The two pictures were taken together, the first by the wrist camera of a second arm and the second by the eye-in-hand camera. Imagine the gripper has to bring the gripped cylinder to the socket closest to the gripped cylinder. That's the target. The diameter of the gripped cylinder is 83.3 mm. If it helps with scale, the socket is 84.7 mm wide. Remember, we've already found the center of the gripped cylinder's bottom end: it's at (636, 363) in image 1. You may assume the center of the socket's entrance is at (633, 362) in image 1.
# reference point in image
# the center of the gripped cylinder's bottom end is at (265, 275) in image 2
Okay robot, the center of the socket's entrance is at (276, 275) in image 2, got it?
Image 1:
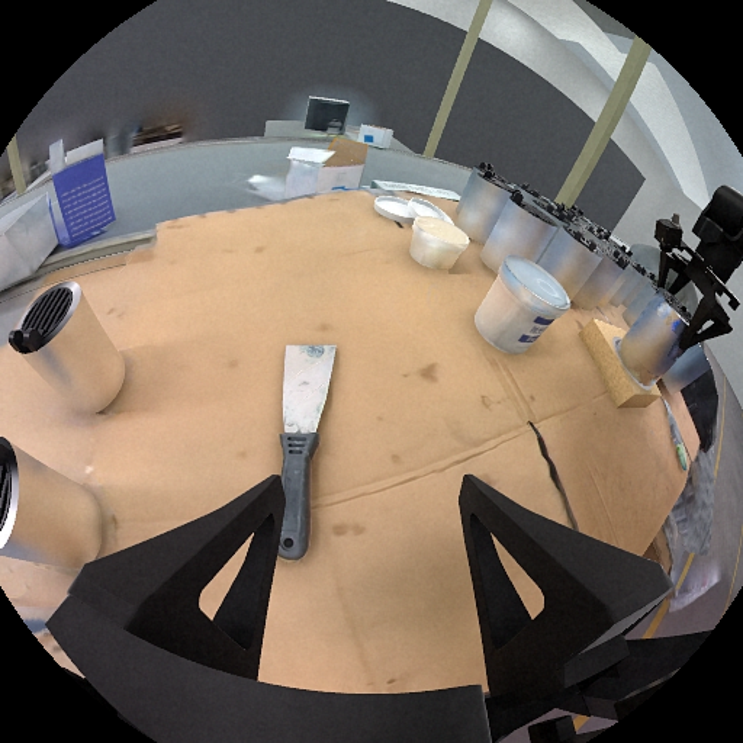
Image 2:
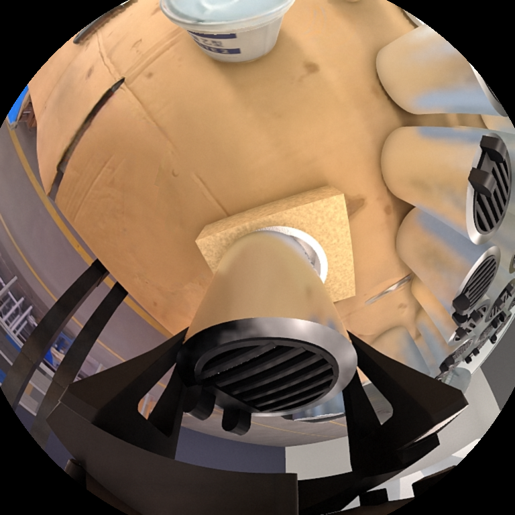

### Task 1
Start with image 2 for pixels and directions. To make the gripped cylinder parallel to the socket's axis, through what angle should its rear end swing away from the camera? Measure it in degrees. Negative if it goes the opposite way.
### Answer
9

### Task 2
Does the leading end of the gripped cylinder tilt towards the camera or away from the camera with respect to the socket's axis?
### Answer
Away

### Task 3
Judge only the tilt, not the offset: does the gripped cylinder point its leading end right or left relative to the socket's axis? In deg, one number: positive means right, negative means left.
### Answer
-1

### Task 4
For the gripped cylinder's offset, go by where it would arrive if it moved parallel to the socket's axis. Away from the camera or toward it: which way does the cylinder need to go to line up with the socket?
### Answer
away

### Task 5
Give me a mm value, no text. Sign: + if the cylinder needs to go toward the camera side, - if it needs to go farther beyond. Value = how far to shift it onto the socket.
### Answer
-5.5

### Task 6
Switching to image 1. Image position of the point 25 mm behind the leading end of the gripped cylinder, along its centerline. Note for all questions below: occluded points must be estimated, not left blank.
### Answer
(646, 351)

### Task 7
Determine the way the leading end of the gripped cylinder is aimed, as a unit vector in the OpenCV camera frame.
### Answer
[-0.09, 0.62, 0.78]

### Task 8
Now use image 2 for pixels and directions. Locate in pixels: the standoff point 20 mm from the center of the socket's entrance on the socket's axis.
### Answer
(277, 288)

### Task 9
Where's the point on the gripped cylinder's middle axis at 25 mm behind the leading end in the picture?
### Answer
(266, 290)

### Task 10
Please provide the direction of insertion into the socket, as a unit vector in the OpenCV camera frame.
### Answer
[0.03, -0.52, 0.86]

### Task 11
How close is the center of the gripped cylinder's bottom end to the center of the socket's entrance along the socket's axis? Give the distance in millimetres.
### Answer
7.2 mm

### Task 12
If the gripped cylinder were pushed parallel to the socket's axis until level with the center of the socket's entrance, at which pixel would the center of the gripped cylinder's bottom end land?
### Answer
(265, 270)

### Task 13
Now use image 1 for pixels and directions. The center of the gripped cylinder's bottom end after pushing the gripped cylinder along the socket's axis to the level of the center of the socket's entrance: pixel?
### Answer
(633, 366)

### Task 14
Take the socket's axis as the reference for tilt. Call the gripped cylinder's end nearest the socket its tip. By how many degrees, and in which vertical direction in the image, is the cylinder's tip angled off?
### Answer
5° down

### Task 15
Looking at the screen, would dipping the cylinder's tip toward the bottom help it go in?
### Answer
No
